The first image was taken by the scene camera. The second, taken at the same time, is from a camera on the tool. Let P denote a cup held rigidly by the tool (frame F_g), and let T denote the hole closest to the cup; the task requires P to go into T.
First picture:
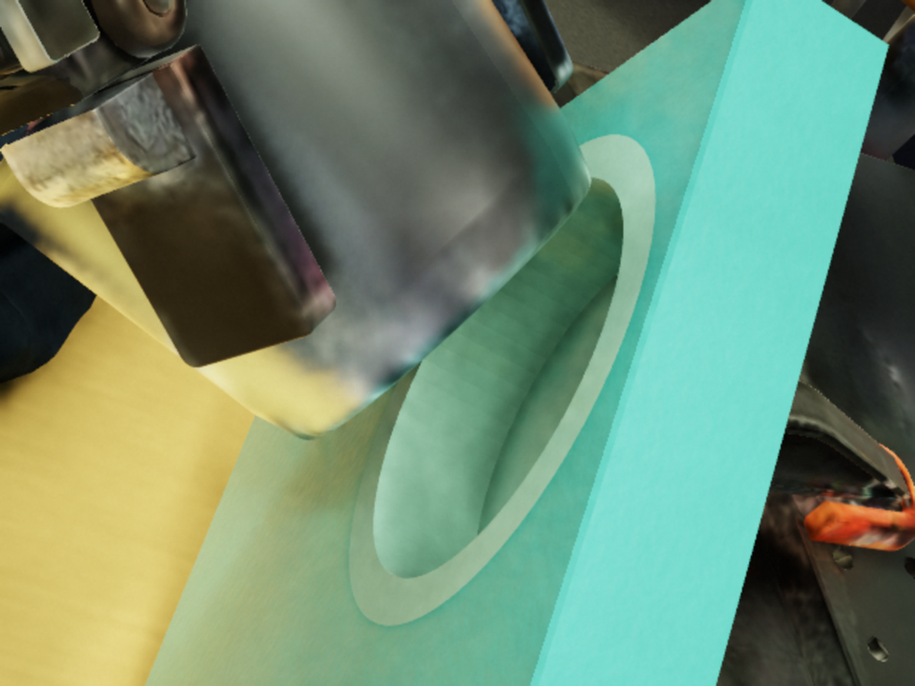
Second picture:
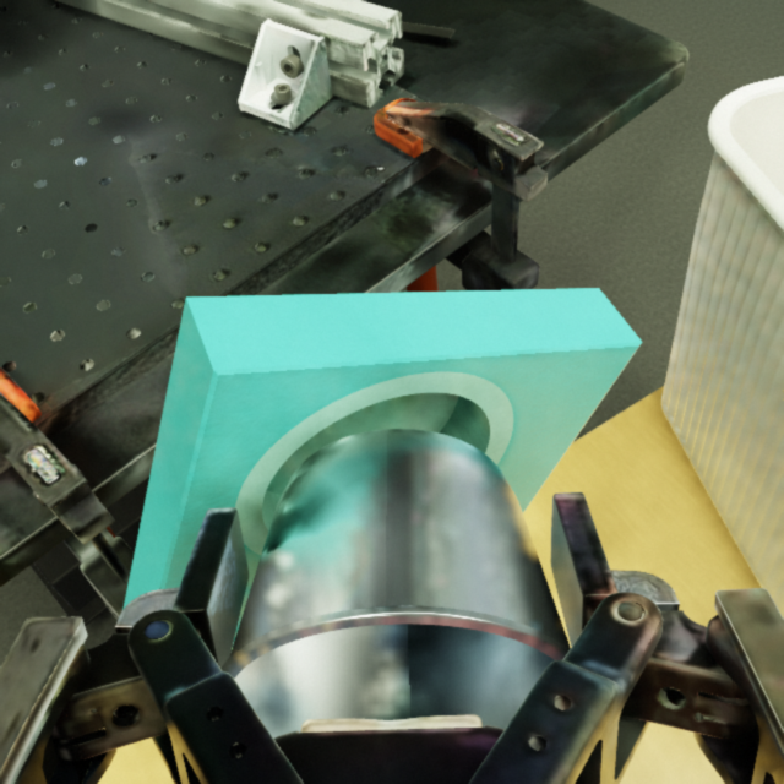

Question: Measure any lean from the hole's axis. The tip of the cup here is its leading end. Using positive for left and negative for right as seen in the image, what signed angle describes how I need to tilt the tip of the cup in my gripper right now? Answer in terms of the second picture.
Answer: 20°

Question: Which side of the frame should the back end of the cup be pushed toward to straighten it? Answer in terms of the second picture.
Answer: Right

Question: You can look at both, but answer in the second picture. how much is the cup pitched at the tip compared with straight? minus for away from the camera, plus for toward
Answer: -11°

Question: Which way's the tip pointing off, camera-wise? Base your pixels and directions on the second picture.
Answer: Away from the camera.

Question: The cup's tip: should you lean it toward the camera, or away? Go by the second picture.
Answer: toward

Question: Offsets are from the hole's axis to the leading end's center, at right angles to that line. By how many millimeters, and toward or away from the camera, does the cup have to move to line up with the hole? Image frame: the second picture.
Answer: 7 mm away from the camera.

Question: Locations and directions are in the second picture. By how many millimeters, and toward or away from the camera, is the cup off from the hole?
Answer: 7 mm toward the camera.

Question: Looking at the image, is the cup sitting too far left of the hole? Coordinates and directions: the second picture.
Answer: No
